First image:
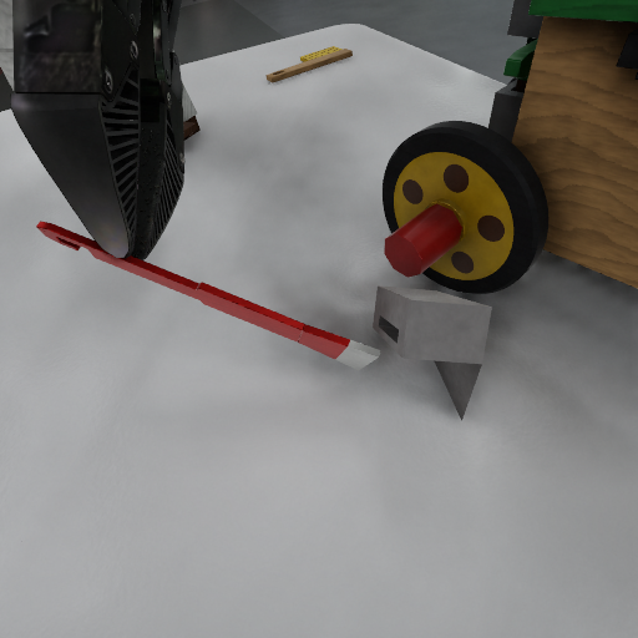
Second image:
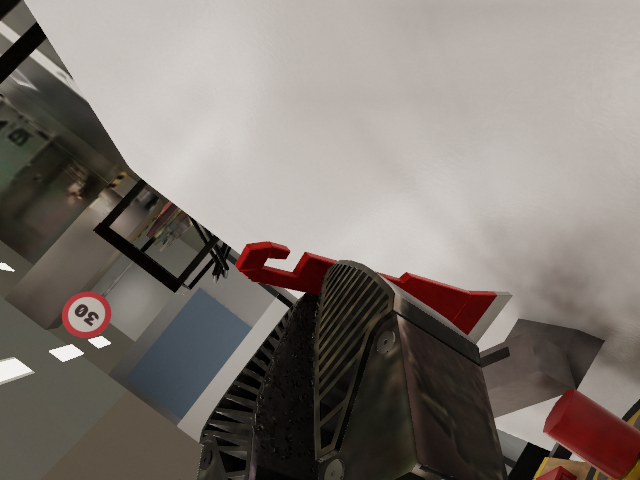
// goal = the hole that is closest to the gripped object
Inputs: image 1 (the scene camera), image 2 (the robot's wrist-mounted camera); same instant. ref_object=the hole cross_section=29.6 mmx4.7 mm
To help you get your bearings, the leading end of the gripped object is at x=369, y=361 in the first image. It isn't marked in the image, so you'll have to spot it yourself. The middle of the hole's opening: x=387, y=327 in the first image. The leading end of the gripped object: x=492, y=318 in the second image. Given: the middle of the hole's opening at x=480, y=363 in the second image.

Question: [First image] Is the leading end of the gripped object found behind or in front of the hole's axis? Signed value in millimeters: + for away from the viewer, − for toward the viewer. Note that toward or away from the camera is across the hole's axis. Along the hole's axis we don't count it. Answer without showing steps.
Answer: 15
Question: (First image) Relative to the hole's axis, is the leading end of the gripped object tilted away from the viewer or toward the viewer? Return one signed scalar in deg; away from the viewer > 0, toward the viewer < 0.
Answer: -1
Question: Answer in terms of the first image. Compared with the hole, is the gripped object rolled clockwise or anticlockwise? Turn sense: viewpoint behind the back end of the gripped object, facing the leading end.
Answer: Anticlockwise
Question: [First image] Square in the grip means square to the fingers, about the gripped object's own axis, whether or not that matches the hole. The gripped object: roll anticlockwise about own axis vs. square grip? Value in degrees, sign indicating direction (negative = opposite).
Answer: 23
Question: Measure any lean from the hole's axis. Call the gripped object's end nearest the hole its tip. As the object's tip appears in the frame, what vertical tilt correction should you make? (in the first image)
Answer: Tip tilted up
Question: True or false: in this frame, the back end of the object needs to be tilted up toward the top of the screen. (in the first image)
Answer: False
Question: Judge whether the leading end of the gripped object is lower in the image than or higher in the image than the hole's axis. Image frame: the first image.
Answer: Lower
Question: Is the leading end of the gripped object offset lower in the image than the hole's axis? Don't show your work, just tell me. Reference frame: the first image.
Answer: Yes
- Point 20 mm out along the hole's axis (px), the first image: x=334, y=323
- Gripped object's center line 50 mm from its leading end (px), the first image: x=255, y=314
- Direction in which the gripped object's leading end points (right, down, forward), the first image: [0.92, 0.38, 0.04]
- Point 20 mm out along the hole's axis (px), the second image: x=451, y=348
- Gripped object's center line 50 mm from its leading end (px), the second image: x=429, y=303
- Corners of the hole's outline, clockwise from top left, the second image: x=454, y=369, x=508, y=346, x=510, y=356, x=455, y=379
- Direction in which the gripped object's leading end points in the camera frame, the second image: [0.70, 0.22, 0.68]
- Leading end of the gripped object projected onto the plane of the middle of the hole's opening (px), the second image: x=495, y=320
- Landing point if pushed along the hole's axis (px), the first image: x=375, y=361
